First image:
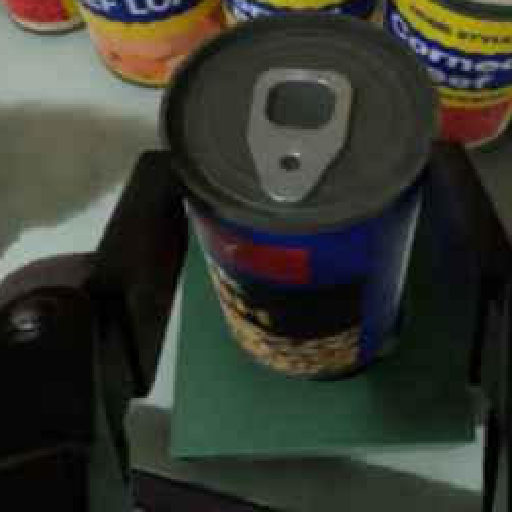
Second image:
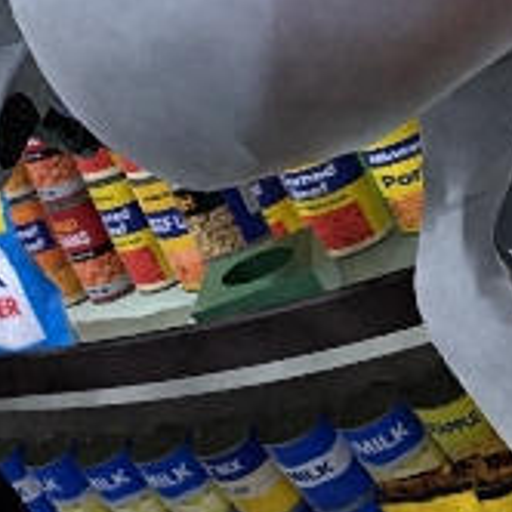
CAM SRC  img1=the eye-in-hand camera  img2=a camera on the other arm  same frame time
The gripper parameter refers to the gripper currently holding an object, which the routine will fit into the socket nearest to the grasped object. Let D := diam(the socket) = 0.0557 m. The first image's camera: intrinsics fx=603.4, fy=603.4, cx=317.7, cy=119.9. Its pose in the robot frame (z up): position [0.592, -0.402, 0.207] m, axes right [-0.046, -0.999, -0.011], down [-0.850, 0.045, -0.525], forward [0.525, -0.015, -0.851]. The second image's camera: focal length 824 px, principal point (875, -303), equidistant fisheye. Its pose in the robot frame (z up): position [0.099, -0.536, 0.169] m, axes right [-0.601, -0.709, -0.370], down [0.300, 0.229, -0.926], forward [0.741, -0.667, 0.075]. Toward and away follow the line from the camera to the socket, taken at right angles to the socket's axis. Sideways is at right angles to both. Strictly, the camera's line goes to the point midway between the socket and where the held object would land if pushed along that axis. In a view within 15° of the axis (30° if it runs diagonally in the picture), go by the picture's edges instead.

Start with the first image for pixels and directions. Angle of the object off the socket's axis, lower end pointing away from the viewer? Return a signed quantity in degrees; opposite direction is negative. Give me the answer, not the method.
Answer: -8
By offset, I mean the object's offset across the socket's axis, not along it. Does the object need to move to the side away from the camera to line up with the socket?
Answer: Yes
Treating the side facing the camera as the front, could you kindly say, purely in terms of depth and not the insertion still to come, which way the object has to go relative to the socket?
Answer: Toward the back
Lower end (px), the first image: (310, 285)
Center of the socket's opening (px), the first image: (324, 287)
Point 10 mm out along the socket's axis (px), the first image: (324, 278)
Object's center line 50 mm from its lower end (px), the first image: (305, 193)
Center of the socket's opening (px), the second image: (257, 265)
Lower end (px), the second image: (239, 248)
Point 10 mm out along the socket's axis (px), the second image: (249, 251)
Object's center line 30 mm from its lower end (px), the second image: (217, 203)
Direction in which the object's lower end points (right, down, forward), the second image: [0.45, 0.88, -0.17]
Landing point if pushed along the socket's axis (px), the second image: (251, 269)
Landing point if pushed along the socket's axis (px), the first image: (311, 299)
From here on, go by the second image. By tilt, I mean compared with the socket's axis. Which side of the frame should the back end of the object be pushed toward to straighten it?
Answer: Left
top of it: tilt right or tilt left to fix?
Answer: left
